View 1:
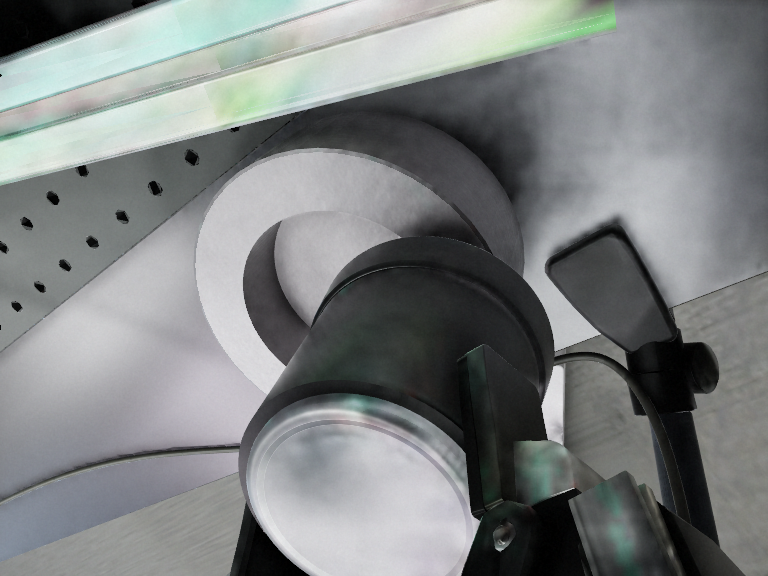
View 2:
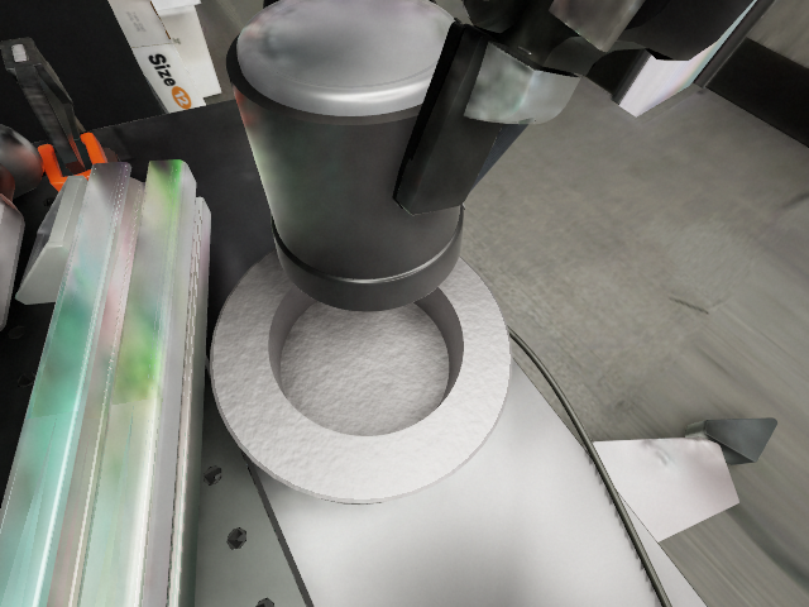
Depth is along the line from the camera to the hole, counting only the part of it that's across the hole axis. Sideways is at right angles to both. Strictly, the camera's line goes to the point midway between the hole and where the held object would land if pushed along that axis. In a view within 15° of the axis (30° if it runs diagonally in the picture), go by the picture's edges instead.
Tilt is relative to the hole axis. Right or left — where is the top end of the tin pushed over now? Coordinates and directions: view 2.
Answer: It is pushed over to the left.
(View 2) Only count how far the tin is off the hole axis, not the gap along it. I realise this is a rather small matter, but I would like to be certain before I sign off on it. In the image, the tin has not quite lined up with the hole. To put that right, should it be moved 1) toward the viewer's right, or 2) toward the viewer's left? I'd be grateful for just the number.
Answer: 1
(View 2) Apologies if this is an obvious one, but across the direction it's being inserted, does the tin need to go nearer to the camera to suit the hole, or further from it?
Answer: nearer
